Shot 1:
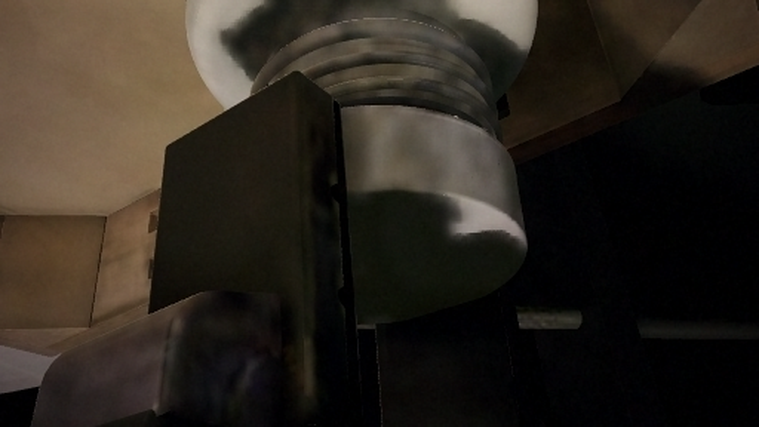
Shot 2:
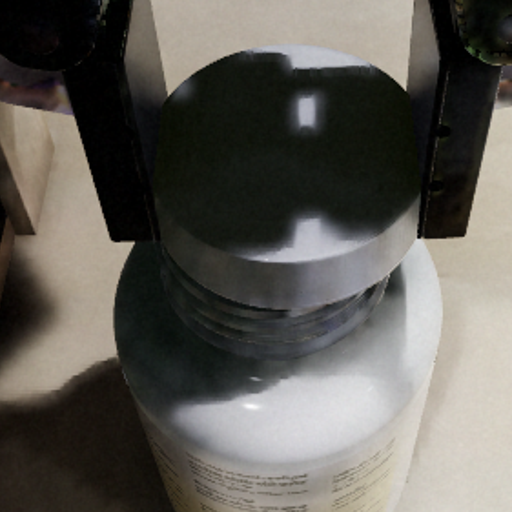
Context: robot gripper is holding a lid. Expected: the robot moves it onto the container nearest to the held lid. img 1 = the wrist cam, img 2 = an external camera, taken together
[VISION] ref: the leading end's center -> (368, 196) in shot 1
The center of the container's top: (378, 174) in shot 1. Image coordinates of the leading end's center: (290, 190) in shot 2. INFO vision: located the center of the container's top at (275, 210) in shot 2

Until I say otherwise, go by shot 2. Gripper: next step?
Move the lid 2.3 mm left. Then push it straight on.

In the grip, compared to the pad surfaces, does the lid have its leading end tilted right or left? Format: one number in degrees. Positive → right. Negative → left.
0

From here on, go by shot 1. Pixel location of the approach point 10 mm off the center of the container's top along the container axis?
(384, 236)

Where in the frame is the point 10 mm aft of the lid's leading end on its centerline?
(373, 262)

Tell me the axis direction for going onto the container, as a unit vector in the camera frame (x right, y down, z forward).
[-0.08, -0.86, 0.51]

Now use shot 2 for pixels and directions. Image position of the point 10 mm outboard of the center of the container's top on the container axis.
(273, 170)

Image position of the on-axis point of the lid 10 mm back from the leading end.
(288, 146)

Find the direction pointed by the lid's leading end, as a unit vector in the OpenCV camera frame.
[-0.01, 0.67, 0.74]

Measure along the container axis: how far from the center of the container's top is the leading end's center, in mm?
4.6 mm

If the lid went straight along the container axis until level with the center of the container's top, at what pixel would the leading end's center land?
(290, 208)

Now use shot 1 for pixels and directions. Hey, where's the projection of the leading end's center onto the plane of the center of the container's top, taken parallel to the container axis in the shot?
(366, 168)
